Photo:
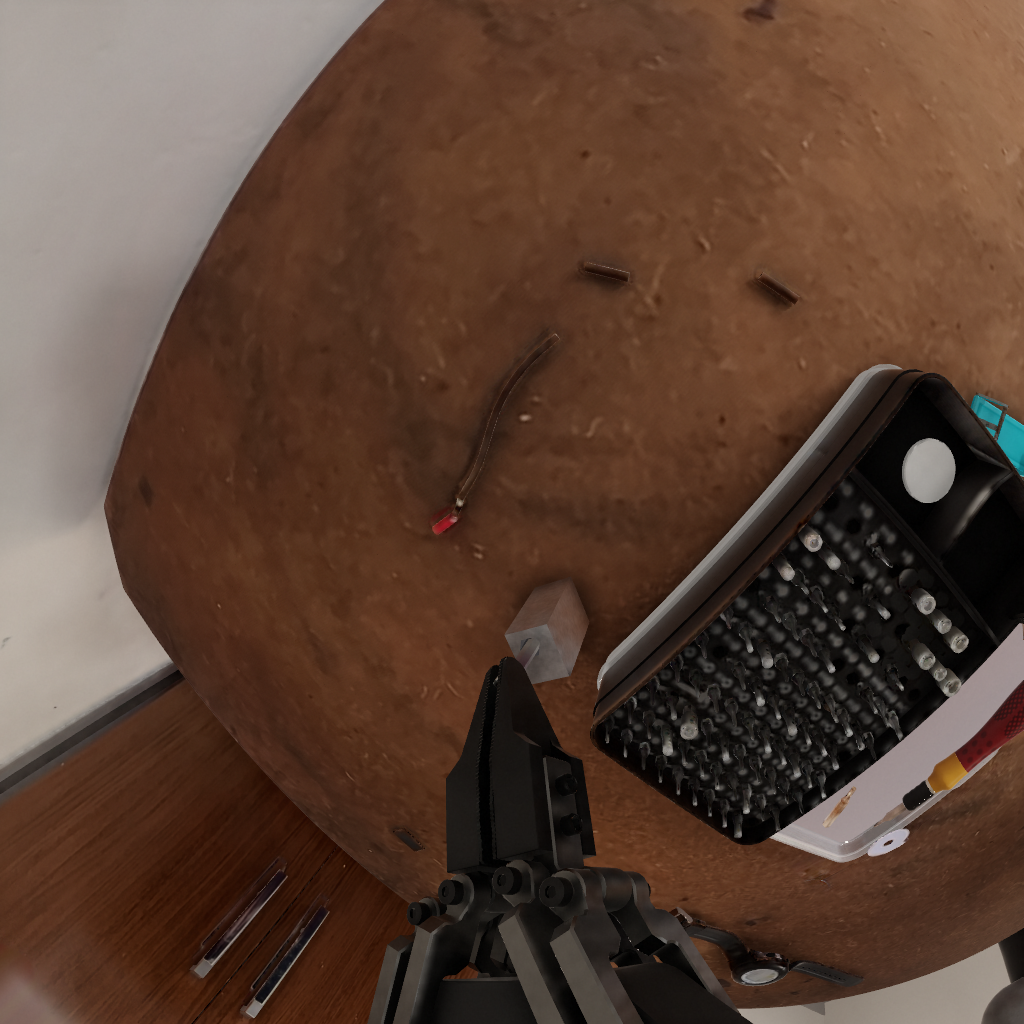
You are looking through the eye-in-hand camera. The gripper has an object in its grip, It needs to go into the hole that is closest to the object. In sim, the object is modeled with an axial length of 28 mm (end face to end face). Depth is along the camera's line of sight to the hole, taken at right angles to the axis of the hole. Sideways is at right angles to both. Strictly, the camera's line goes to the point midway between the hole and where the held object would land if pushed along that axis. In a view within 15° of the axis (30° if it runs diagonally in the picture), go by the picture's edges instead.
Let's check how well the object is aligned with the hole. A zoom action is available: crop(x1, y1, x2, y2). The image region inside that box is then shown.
crop(490, 590, 590, 690)
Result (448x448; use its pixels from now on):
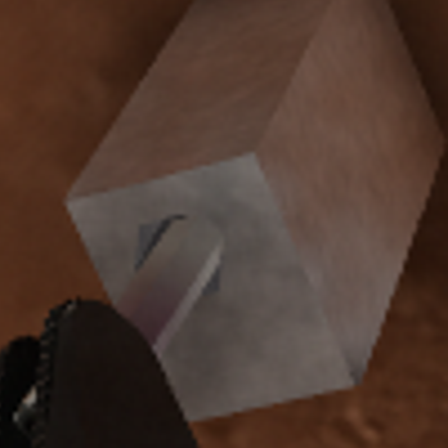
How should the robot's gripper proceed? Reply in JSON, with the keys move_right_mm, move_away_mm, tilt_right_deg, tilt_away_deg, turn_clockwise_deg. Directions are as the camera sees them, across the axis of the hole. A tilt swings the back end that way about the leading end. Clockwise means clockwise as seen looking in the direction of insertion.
{"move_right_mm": -0.5, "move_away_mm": 4.1, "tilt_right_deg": 3, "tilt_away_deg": 0, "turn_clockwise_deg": 0}
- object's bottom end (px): (196, 240)
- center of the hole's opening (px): (179, 258)
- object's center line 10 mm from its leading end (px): (153, 306)
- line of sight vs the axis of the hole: 33 deg
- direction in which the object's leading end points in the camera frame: [0.34, -0.23, 0.91]
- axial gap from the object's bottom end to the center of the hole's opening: 2.9 mm
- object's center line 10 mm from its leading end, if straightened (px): (160, 309)
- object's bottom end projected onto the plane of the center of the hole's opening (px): (206, 222)
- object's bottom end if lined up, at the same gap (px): (168, 278)
